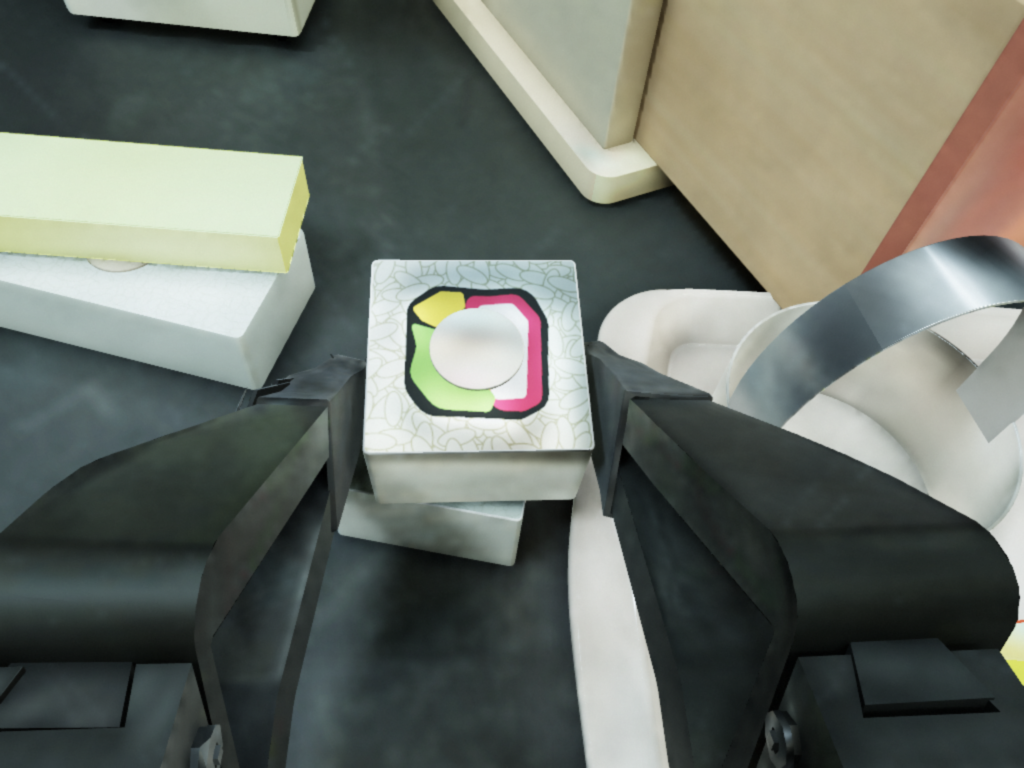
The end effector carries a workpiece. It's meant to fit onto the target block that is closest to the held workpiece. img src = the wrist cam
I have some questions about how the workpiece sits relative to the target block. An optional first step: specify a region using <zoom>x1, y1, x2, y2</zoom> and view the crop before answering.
<zoom>180, 80, 720, 620</zoom>
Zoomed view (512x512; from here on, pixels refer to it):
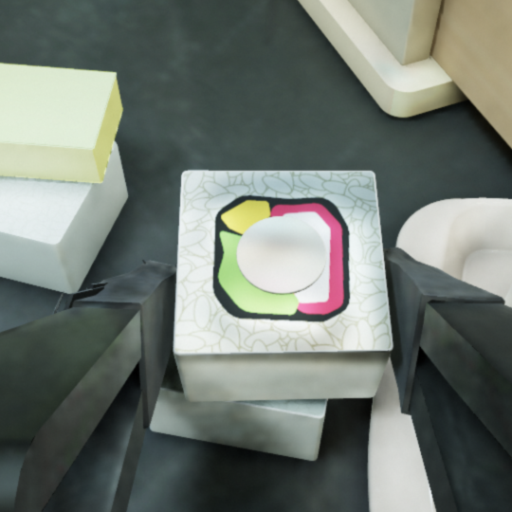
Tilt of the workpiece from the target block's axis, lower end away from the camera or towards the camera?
Away
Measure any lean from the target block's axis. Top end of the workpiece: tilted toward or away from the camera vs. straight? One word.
toward
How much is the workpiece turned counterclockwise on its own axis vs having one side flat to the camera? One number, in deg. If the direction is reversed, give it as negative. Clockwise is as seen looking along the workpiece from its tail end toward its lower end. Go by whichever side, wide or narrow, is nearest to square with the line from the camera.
3
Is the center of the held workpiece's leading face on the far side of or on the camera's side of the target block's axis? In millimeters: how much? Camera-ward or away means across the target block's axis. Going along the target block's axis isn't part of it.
0 mm
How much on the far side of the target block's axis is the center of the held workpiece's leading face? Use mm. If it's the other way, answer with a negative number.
0
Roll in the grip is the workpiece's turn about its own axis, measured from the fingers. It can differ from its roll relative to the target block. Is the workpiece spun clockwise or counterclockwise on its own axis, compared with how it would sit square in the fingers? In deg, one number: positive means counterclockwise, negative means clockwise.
1
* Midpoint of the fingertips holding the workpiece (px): [279, 271]
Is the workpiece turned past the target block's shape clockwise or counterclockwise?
counterclockwise
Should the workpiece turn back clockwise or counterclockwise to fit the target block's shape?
clockwise
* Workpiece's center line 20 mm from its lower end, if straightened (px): [281, 254]
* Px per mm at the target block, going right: 4.8
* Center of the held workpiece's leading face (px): [279, 313]
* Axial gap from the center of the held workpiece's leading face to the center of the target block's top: 4 mm
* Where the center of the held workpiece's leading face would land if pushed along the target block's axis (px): [278, 322]
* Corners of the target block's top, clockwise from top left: [183, 238], [351, 267], [325, 418], [133, 383]
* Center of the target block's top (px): [249, 321]
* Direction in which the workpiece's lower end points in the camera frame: [-0.06, 0.48, 0.88]
